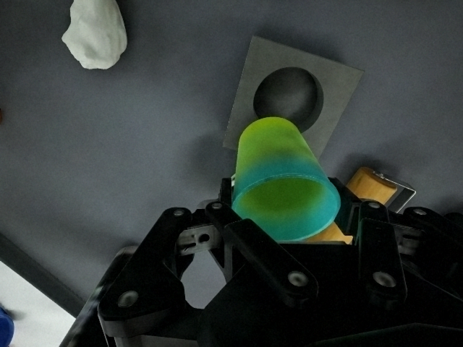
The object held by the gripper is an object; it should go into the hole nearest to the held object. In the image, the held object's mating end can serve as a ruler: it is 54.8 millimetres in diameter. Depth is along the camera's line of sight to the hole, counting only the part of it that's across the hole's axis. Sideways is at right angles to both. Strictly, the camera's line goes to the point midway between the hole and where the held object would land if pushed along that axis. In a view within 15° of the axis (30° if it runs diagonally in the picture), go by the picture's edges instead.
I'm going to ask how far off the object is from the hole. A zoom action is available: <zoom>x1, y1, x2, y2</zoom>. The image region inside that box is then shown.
<zoom>120, 10, 390, 280</zoom>
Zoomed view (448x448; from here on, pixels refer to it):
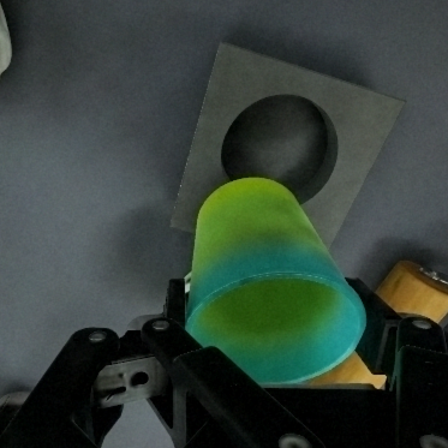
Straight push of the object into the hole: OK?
No. Swing the object's back end 13.3° toward the camera, pivoting on its leading end. Shift the object 24 mm right and 23 mm toward the camera. Then guide it straight in.
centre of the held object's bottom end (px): (247, 220)
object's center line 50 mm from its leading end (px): (262, 290)
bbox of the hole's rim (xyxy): [221, 94, 338, 210]
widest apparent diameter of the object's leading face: 102 px
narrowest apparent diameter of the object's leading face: 81 px
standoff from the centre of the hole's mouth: 7 mm
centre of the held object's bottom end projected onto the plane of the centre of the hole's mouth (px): (246, 215)
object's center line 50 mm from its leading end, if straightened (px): (256, 268)
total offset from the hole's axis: 33 mm
